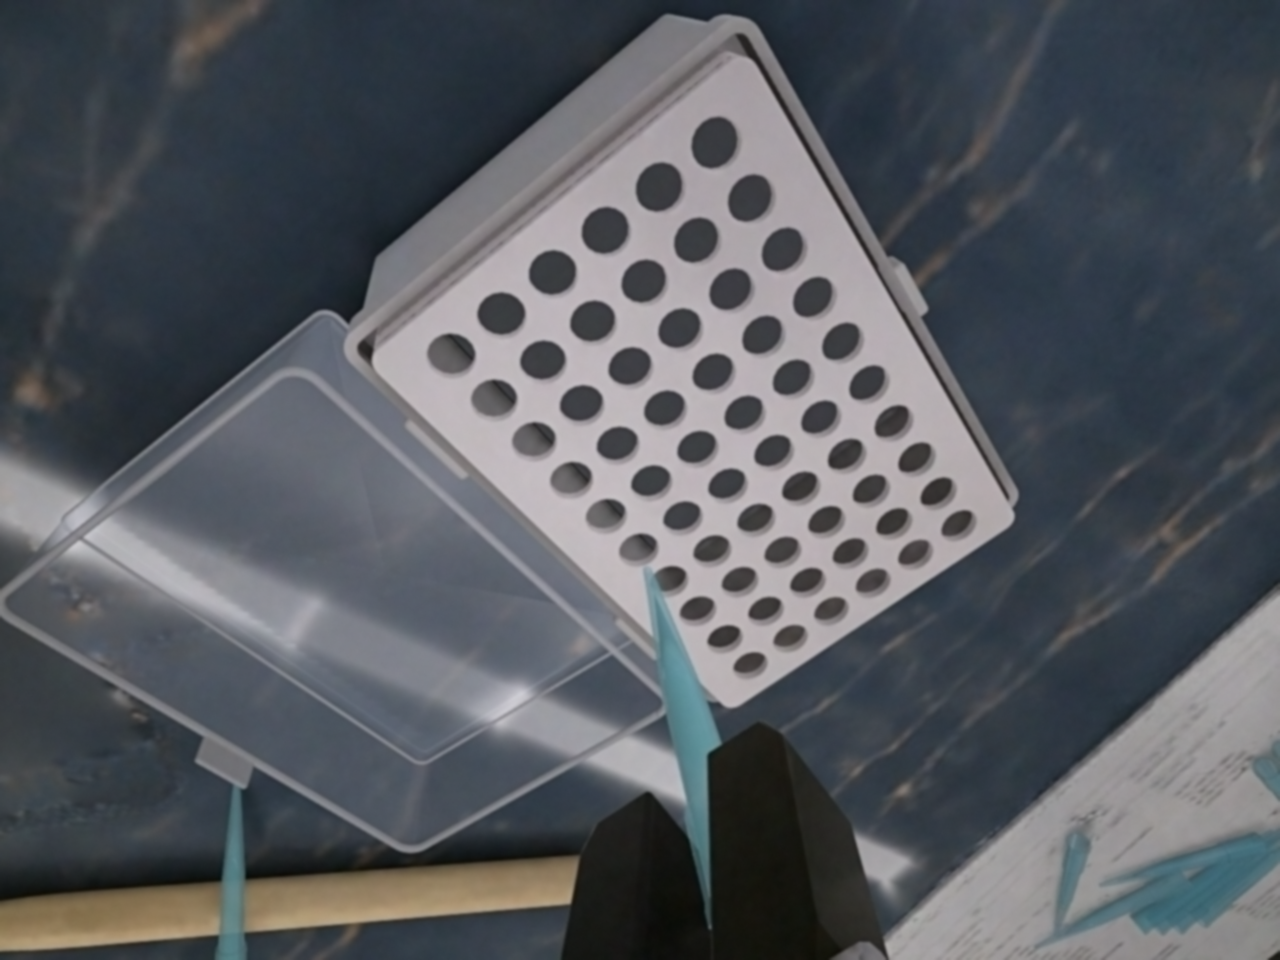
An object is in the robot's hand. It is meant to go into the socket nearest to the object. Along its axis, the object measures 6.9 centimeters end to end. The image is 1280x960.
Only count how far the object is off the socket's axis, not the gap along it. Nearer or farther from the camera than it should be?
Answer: nearer

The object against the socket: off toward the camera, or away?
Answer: toward the camera

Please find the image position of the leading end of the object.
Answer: [647, 569]

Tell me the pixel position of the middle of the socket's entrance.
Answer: [639, 550]

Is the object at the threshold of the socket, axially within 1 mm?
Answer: No

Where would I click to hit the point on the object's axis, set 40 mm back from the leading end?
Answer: [694, 733]

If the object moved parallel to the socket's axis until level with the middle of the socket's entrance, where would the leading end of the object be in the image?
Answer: [638, 542]

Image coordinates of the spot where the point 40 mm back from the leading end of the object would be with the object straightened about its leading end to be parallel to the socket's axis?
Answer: [701, 732]

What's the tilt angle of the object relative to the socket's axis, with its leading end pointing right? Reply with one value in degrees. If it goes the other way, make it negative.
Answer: 1

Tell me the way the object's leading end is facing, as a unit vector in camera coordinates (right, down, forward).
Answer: [-0.16, -0.51, 0.85]
